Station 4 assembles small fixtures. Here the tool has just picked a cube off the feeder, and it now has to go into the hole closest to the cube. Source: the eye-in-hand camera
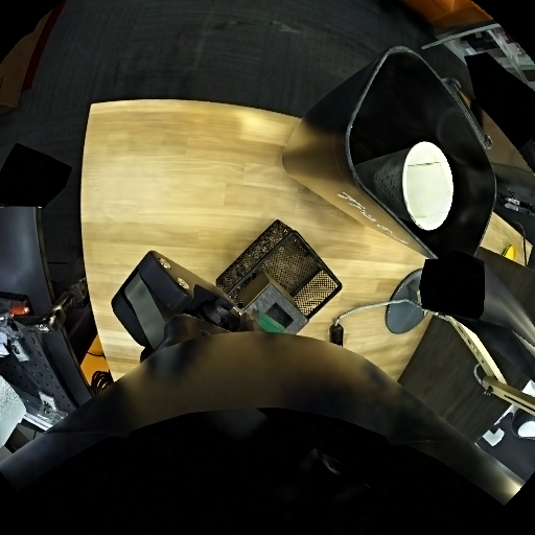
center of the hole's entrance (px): (275, 320)
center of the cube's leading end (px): (262, 330)
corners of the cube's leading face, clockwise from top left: (258, 309), (284, 326), (266, 351), (240, 334)
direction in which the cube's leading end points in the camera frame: [-0.02, 0.02, 1.00]
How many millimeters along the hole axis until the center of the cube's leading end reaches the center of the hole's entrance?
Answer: Unclear when looking along the axis: about 38 to 63 mm. A side view would help.
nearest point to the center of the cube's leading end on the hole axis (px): (279, 333)
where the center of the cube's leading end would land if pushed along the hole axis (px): (261, 318)
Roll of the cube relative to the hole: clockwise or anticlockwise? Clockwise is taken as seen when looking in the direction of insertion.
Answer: anticlockwise
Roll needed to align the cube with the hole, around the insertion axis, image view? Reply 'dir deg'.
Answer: cw 10
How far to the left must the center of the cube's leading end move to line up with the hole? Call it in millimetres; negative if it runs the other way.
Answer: -14.1
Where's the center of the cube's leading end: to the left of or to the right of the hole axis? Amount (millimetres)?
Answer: left, 14.1 mm
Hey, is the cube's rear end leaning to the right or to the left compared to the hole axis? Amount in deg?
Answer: Unclear from this view: somewhere between 16° left and 30° right. I'd look again from closer, or from another side.
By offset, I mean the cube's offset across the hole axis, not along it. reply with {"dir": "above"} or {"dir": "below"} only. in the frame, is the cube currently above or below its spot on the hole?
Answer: {"dir": "above"}
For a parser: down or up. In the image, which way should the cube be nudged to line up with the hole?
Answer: down
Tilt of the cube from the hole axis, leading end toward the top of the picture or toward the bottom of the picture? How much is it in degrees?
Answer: Can't tell exactly from this view: somewhere between 27° up and 20° down. A closer look or another angle would help.
